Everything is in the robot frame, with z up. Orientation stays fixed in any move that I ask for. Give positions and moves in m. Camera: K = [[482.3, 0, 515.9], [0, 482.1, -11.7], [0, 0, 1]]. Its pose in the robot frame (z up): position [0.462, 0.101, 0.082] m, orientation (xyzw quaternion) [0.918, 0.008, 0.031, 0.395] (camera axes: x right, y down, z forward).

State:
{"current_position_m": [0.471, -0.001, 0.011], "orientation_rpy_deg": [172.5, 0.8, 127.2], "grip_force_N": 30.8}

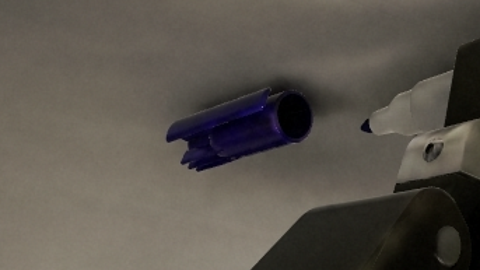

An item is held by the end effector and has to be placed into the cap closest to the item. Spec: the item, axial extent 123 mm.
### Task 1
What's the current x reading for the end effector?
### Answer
0.471 m
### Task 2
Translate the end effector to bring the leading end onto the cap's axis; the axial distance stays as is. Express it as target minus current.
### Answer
[-0.007, 0.014, 0.000]
